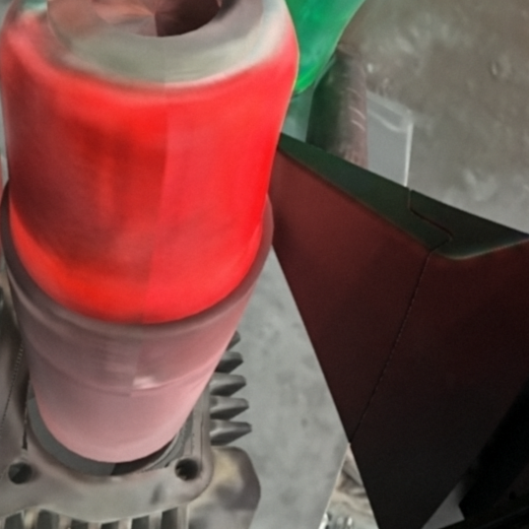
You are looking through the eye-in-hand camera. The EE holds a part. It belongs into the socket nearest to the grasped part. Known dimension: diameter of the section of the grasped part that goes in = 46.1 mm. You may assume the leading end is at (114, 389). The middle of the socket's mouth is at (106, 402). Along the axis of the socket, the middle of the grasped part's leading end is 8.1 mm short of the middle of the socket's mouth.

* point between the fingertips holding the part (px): (120, 167)
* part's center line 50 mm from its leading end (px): (123, 322)
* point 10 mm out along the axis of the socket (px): (114, 394)
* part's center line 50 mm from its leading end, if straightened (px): (171, 328)
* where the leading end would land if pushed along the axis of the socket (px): (107, 396)

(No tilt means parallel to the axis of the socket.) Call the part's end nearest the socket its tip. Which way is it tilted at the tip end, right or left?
right

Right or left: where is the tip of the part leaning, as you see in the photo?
right

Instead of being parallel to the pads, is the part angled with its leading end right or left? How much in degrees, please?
0°

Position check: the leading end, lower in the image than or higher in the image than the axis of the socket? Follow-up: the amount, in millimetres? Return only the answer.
higher, 2.1 mm

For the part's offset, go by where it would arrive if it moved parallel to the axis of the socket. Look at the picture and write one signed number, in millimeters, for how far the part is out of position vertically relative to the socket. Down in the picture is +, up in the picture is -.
-2.1 mm

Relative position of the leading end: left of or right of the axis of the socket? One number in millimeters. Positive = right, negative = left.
0.5

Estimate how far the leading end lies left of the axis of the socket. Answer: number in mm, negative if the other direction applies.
-0.5

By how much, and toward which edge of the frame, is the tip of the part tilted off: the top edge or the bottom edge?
2° toward the bottom edge
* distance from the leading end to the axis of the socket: 2.2 mm
